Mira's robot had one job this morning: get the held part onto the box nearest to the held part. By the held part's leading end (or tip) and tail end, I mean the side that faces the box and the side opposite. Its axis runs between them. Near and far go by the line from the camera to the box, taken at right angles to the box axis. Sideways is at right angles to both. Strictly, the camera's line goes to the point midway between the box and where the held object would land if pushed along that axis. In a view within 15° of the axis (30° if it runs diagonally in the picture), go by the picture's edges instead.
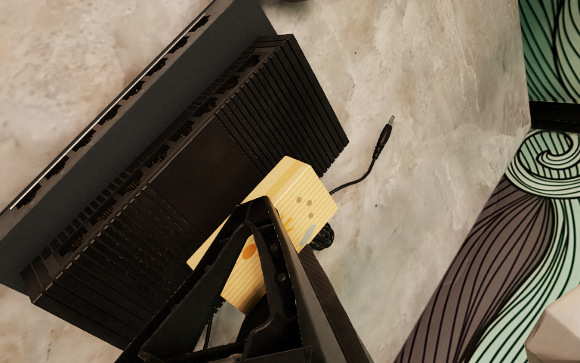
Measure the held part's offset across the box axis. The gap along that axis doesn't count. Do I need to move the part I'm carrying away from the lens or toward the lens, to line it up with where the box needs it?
I need to move it toward the lens.

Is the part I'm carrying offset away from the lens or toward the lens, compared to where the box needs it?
It's offset away from the lens.

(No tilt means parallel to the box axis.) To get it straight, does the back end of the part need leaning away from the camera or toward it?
Away from the camera

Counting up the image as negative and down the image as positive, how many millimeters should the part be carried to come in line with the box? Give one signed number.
-4.5 mm

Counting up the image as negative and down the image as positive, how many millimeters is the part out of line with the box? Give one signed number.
+4.5 mm

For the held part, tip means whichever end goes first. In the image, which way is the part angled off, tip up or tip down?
Tip up

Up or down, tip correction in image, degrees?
Down 5.2°

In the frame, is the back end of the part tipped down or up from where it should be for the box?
down
